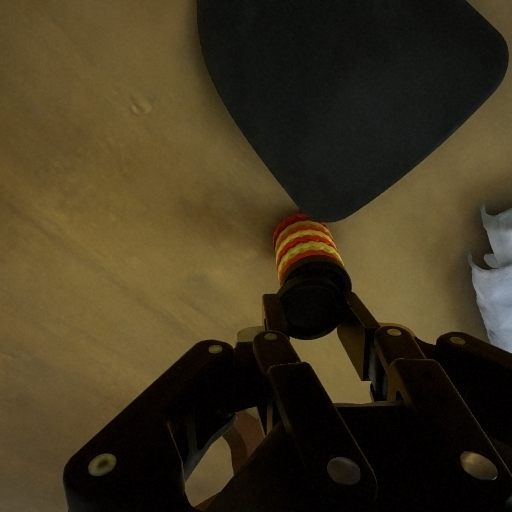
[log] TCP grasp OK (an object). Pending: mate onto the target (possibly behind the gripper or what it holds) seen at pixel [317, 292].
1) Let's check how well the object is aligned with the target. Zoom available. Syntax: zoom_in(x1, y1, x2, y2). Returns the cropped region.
zoom_in(220, 230, 380, 390)
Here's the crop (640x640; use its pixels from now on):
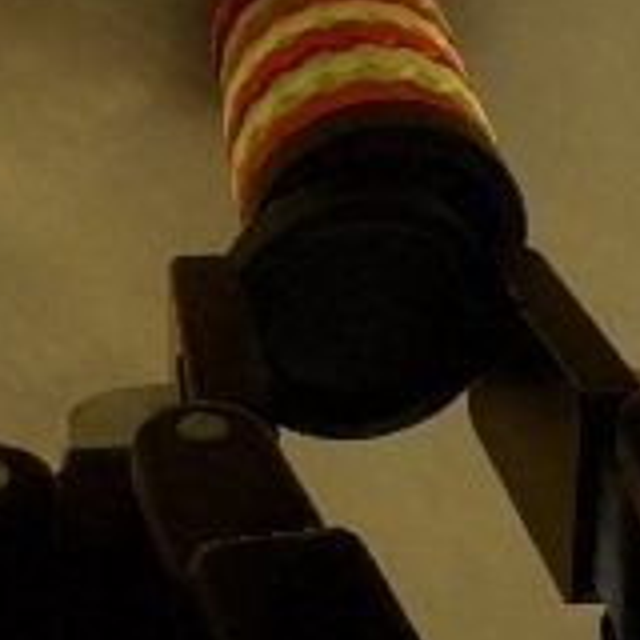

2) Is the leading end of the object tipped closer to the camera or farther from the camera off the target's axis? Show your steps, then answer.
If it were straight, the object would be seen about 38° from end-on
It's seen about 34° from end-on
Its tail end leans 38 - 34 = 4° closer to the camera, so its leading end points farther from the camera
Answer: Farther

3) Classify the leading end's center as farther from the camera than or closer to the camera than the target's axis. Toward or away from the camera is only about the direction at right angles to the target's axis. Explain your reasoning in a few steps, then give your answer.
Leading end at (349, 296), target at (388, 248)
Gap along the axis ≈ 2.2 mm
Pushed straight on, it lands at (346, 284)
Its miss has a component of 23.4 px farther from the camera
Scale that way ≈ 7.13 px/mm
Offset = 23.4 / 7.13 = 3.3 mm
Answer: Farther
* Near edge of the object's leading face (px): (314, 182)
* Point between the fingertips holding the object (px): (349, 328)
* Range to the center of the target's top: 17.3 cm
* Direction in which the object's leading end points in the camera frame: [-0.06, -0.42, 0.90]
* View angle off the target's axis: 36 deg
